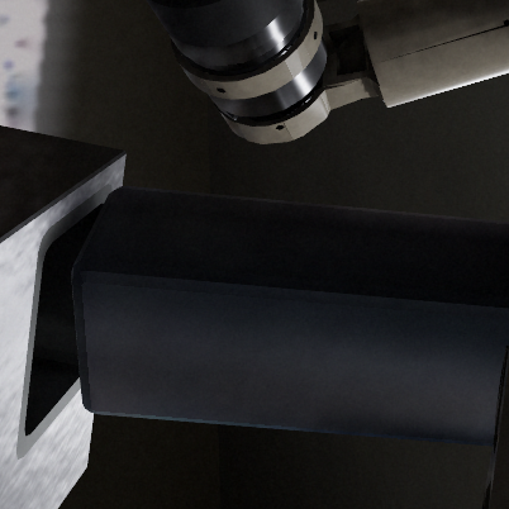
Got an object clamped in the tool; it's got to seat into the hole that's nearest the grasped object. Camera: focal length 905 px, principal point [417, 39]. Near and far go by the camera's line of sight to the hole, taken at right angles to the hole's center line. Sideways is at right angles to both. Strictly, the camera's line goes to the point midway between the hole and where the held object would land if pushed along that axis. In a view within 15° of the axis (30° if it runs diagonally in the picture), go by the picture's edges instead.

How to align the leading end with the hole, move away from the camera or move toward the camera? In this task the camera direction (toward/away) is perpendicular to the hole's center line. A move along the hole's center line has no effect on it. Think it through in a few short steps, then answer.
Leading end at [93, 297], hole at [67, 314]
Gap along the axis ≈ 4.9 mm
Pushed straight in, it lands at [71, 292]
Its miss has a component of 2.9 px toward the camera
Scale that way ≈ 1.67 px/mm
Offset = 2.9 / 1.67 = 1.7 mm
So: away

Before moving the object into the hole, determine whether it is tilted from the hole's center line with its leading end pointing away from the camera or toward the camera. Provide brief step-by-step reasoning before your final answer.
If it were straight, the object would be seen about 71° from end-on
It's seen about 75° from end-on
Its back end leans 75 - 71 = 4° away from the camera, so its leading end points toward the camera
So: toward

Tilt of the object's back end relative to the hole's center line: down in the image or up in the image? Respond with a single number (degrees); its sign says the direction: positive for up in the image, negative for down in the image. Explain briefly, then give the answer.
Leading end at [93, 297]
50 mm back along its center line: [330, 317]
If it were straight, that would be at [324, 345]
The difference has a component of 28.8 px up in the image
At about 5.0 px/mm, that's 28.8 / 5.0 = 5.8 mm
Its back end leans asin(5.8 / 50) = 7° that way, so its leading end points down in the image
So: 7

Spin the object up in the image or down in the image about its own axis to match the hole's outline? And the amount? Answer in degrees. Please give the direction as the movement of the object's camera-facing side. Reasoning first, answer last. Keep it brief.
Across its leading end, its midline runs from [72, 345] to [112, 254]
Matched to the hole, that would run from [72, 328] to [112, 269]
So it's rolled about 18° down in the image
So: up, 18°
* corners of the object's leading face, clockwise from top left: [109, 183], [116, 318], [78, 413], [65, 270]
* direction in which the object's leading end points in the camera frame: [-0.99, -0.10, -0.05]
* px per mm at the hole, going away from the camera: 1.7
